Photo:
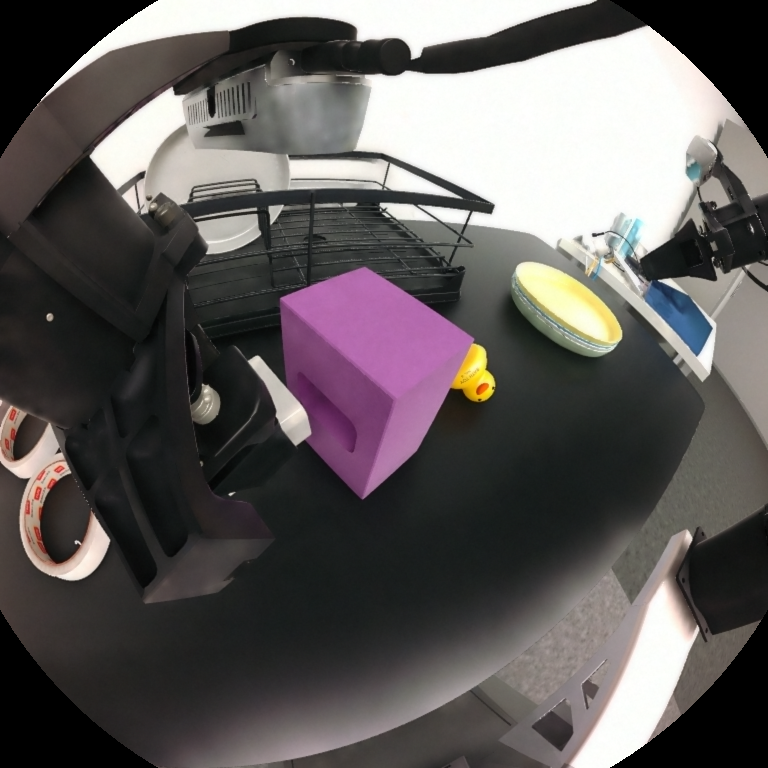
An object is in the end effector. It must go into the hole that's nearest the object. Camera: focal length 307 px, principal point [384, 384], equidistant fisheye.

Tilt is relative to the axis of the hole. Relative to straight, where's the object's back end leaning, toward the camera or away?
It's leaning away from the camera.
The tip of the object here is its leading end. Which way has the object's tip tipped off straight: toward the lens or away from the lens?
Toward the lens, by 5°.
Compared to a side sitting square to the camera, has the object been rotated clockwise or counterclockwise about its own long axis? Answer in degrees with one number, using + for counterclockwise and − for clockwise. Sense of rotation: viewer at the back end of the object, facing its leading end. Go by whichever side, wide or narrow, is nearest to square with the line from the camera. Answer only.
+34
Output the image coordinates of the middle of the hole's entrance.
[324, 412]
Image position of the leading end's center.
[282, 394]
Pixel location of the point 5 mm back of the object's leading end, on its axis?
[274, 400]
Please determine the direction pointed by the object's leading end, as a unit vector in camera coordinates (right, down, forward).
[0.71, -0.53, 0.47]
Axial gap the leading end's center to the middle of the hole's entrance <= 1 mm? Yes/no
no
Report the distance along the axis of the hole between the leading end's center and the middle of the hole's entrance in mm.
14.4 mm
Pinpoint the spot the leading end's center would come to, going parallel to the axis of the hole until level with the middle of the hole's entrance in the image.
[305, 381]
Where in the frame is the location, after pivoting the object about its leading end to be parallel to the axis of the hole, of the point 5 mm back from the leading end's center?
[274, 399]
